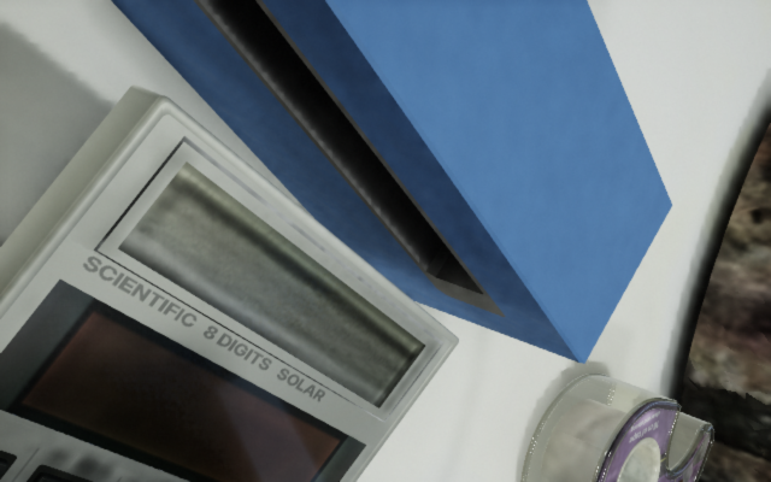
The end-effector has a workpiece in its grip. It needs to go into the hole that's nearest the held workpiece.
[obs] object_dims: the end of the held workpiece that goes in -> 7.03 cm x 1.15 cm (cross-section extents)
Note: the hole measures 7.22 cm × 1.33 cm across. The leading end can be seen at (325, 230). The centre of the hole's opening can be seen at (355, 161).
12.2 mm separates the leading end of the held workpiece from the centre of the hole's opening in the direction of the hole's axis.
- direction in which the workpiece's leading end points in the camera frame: [0.60, -0.79, 0.08]
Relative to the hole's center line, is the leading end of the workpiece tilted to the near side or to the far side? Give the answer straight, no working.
near side
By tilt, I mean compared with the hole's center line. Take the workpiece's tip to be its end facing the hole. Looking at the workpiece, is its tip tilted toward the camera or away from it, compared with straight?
toward
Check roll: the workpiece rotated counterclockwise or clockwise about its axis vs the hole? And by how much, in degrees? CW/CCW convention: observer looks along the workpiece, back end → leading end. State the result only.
clockwise, 0.9 degrees
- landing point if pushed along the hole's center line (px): (369, 167)
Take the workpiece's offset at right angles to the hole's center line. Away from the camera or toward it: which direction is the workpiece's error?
Toward the camera.
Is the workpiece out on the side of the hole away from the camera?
No
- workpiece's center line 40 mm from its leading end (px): (156, 449)
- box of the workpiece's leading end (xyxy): [131, 73, 461, 340]
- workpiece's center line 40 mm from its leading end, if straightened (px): (158, 466)
